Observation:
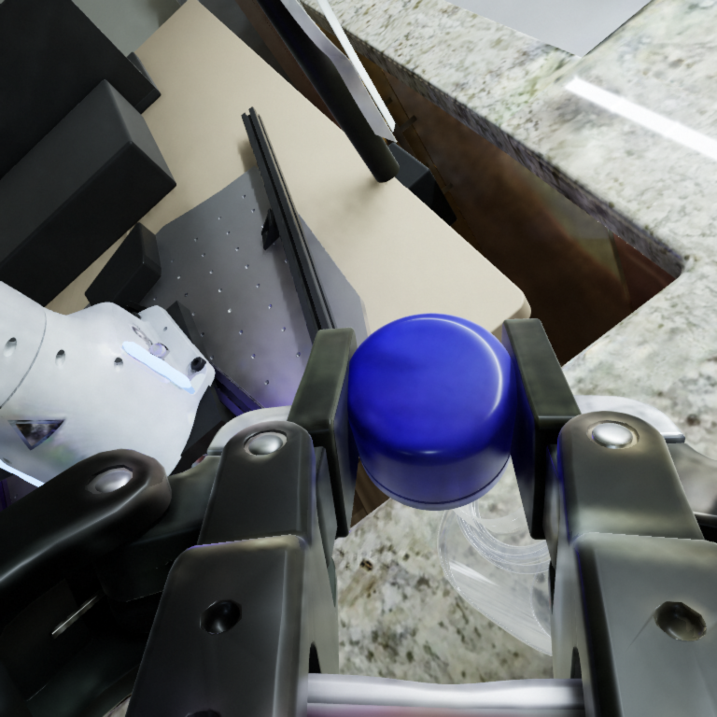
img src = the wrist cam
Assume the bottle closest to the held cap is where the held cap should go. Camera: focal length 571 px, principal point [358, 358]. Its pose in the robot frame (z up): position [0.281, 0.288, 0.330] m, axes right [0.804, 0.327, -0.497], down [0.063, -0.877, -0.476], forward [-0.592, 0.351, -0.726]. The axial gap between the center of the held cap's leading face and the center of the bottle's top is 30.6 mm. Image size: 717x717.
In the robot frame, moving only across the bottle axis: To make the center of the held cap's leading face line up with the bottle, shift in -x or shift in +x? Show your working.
Move right ≈ 1.7 mm, along [0.93, 0.38, 0.00]
Move down in the image ≈ -2.3 mm, along [0.38, -0.93, 0.00]
x: 1.7 × 0.93 + -2.3 × 0.38 = 0.7 mm
Final answer: +x
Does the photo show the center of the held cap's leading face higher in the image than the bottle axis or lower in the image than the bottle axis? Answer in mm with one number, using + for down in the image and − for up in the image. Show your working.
Bottom at [433, 436], bottle at [490, 474]
Gap along the axis ≈ 30.6 mm
Pushed straight on, it lands at [484, 484]
Its miss has a component of 9.3 px down in the image
Scale that way ≈ 3.99 px/mm
Offset = 9.3 / 3.99 = 2.3 mm
Final answer: +2.3
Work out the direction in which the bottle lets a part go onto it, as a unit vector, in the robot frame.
[0.00, 0.00, -1.00]
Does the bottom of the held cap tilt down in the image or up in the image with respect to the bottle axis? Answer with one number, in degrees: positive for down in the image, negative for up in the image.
+1
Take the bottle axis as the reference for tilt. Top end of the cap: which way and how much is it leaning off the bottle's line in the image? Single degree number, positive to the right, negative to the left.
21°
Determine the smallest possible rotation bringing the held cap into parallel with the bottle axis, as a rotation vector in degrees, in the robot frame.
[9, -19, 0]
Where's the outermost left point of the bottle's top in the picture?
[441, 483]
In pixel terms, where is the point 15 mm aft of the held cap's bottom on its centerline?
[429, 399]
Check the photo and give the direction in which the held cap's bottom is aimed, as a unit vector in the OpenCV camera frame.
[0.15, 0.56, 0.82]
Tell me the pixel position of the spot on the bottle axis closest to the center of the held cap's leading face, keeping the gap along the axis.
[440, 424]
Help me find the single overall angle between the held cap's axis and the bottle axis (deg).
21
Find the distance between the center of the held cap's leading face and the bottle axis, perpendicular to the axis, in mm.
2.9
